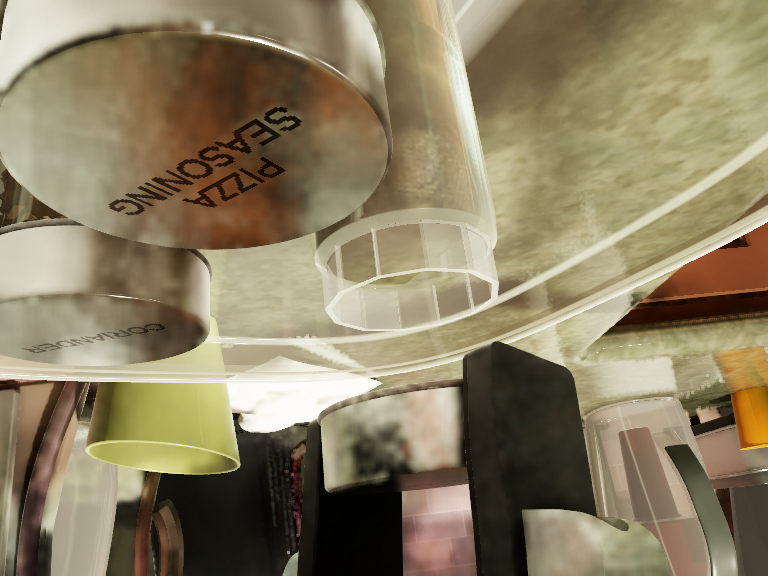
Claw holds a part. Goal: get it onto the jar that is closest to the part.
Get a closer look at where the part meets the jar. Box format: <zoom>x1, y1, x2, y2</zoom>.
<zoom>230, 176, 630, 576</zoom>
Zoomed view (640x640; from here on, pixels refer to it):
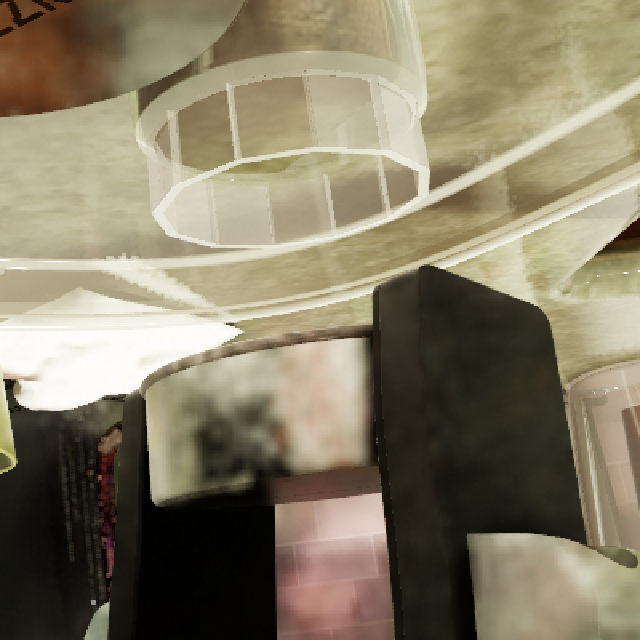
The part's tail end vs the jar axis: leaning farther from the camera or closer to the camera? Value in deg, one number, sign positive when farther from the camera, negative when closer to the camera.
-1
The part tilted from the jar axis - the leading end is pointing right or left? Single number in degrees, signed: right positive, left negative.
1
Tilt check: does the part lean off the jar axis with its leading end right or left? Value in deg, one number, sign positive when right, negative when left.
1
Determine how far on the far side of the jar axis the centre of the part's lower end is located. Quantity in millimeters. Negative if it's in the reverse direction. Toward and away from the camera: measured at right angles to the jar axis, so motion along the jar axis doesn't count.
-2.1
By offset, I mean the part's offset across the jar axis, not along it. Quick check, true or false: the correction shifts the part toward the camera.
False
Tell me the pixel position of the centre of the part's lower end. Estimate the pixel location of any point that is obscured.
[320, 369]
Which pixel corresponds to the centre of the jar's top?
[292, 204]
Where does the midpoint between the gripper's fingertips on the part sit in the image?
[309, 339]
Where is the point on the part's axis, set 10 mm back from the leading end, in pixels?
[331, 451]
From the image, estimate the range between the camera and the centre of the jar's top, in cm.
13.0 cm
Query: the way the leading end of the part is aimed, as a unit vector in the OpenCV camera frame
[-0.10, -0.92, 0.38]
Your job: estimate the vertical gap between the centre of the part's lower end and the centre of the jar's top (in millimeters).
22.7 mm
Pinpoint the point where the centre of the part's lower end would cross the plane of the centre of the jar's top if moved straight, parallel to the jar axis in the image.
[295, 198]
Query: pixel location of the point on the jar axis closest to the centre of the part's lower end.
[316, 372]
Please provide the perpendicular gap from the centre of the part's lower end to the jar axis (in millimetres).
2.1 mm
